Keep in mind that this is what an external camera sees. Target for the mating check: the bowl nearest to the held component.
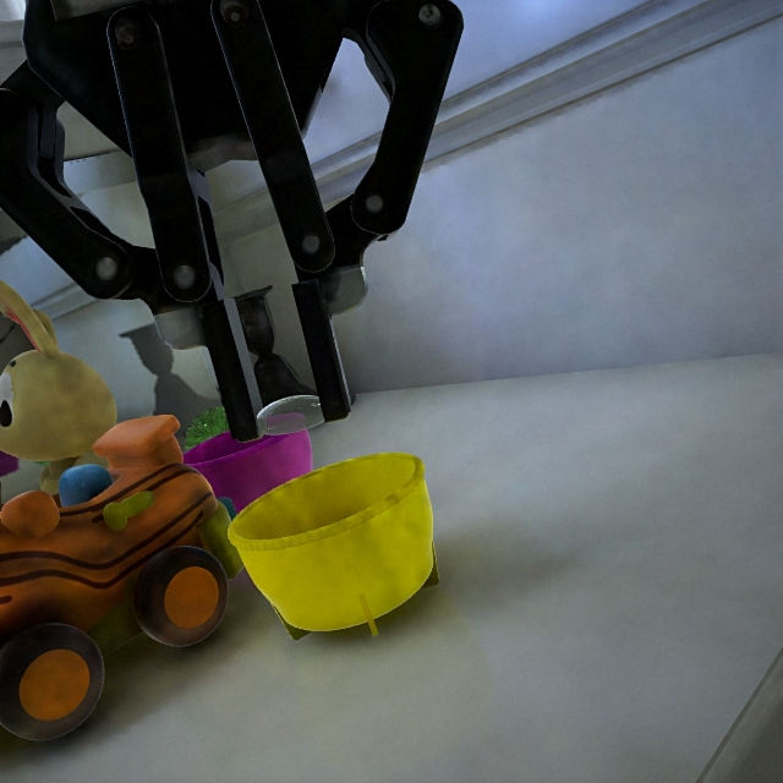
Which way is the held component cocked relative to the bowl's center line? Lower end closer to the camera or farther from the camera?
closer

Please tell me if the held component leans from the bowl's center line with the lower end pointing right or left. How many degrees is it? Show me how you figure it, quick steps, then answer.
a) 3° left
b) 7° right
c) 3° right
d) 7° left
Lower end at (295, 425)
10 mm back along its center line: (287, 391)
If it were straight, that would be at (282, 391)
The difference has a component of 4.8 px right
At about 3.71 px/mm, that's 4.8 / 3.71 = 1.3 mm
Its tail end leans asin(1.3 / 10) = 7° that way, so its lower end points left
Answer: d

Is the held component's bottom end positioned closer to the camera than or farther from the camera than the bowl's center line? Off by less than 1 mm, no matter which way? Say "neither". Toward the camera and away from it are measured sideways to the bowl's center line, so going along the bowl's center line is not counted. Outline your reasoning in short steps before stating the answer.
Lower end at (295, 425), bowl at (325, 493)
Gap along the axis ≈ 23.0 mm
Pushed straight in, it lands at (323, 502)
Its miss has a component of 7.6 px closer to the camera
Scale that way ≈ 1.03 px/mm
Offset = 7.6 / 1.03 = 7.4 mm
Answer: closer
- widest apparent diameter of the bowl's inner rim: 191 px
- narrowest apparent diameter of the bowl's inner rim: 54 px
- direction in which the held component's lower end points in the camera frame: [0.24, 0.94, -0.24]
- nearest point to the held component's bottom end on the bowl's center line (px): (298, 419)
